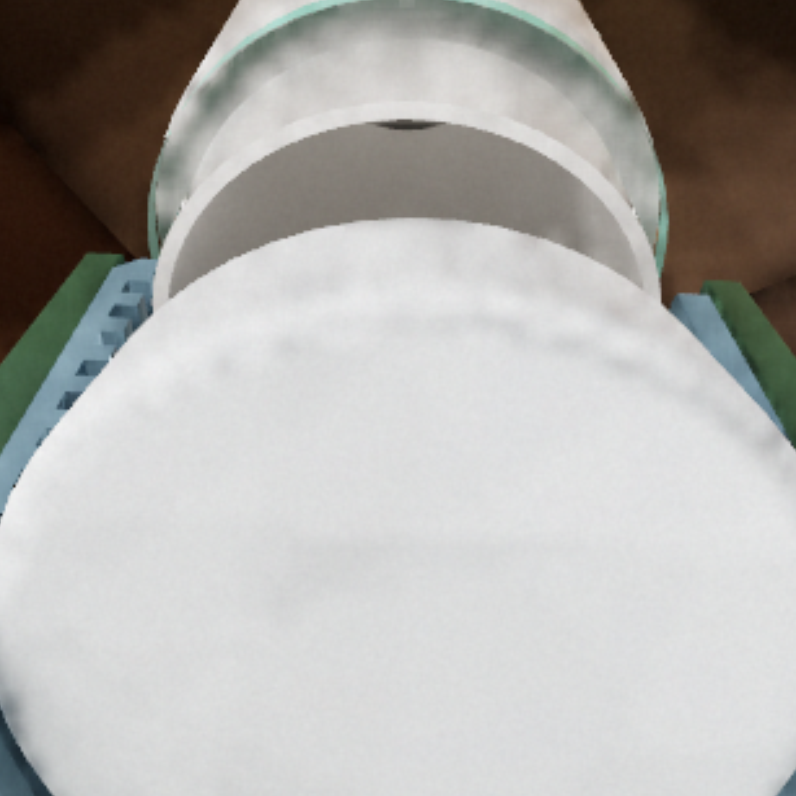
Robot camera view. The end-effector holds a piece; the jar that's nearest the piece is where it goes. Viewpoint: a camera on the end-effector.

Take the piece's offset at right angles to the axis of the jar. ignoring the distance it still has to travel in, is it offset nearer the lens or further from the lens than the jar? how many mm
further from the lens, 6.6 mm
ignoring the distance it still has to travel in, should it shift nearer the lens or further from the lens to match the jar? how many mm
nearer the lens, 6.6 mm
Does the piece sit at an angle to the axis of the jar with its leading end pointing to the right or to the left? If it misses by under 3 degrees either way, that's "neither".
neither
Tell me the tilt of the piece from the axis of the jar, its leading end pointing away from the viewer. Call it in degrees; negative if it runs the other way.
15.8
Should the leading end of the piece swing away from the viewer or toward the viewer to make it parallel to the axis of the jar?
toward
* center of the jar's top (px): [404, 347]
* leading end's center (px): [409, 538]
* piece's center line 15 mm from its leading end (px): [412, 695]
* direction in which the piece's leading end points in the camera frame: [0.01, -0.43, 0.90]
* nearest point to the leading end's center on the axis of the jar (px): [403, 482]
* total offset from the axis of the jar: 6.6 mm
